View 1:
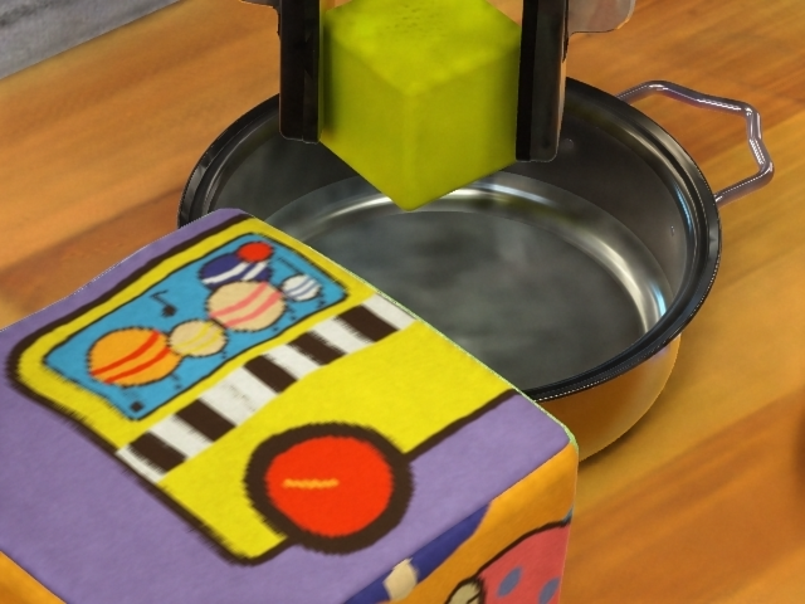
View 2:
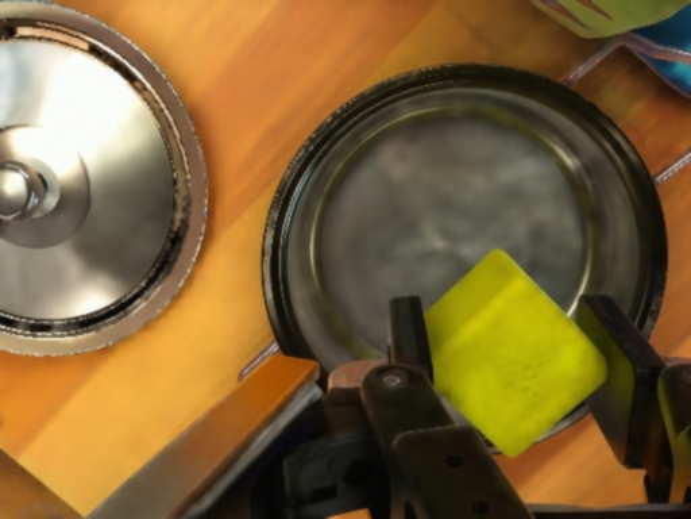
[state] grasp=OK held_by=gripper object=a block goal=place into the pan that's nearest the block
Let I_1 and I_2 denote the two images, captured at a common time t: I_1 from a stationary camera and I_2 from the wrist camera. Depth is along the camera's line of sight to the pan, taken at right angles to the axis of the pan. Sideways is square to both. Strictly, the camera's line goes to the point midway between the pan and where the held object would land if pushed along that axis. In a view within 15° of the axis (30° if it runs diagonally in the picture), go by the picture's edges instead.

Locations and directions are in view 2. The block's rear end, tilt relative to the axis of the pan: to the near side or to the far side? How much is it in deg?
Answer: 1 degree to the far side
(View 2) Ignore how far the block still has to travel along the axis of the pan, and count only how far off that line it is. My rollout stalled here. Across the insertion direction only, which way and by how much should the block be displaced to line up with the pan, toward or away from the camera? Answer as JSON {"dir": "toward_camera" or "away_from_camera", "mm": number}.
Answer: {"dir": "toward_camera", "mm": 13.8}
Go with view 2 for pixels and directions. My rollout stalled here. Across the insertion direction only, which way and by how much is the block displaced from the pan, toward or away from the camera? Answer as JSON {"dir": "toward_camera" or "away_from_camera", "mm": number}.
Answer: {"dir": "away_from_camera", "mm": 13.8}
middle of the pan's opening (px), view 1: (449, 221)
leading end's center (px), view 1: (421, 150)
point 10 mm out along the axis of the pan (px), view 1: (450, 179)
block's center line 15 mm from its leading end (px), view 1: (422, 85)
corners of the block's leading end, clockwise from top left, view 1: (312, 140), (434, 85), (530, 160), (406, 218)
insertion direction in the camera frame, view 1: [-0.01, 0.75, 0.66]
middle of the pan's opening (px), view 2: (462, 272)
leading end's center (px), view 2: (492, 326)
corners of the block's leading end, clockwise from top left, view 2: (408, 326), (496, 244), (577, 326), (489, 404)
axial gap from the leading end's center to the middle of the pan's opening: 0.0064 m
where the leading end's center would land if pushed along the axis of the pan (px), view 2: (488, 318)
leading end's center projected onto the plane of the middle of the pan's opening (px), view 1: (420, 177)
